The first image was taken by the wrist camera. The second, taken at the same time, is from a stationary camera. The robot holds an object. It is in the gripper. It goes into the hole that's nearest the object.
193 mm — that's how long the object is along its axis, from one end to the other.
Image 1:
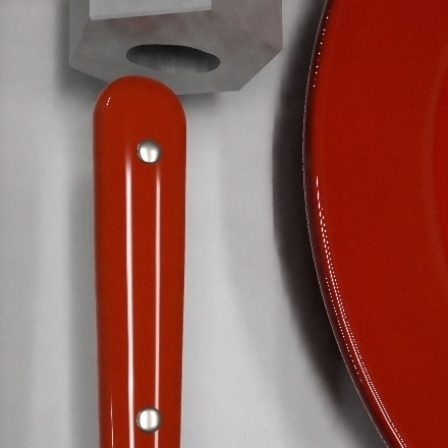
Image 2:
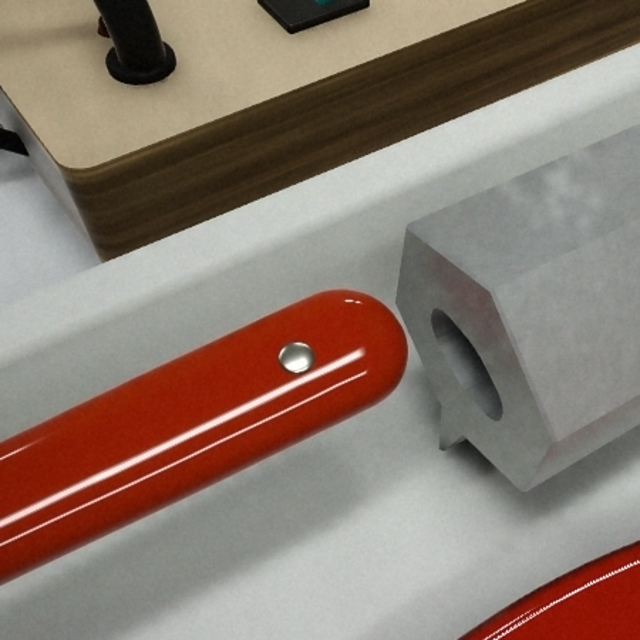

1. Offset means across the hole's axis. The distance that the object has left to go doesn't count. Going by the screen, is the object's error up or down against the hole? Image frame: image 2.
The error is up on the screen.
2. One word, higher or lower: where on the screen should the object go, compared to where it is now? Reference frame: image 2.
lower
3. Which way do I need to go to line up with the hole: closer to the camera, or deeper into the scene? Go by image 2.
Deeper into the scene.
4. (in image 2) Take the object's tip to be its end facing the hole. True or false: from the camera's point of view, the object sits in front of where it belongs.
True
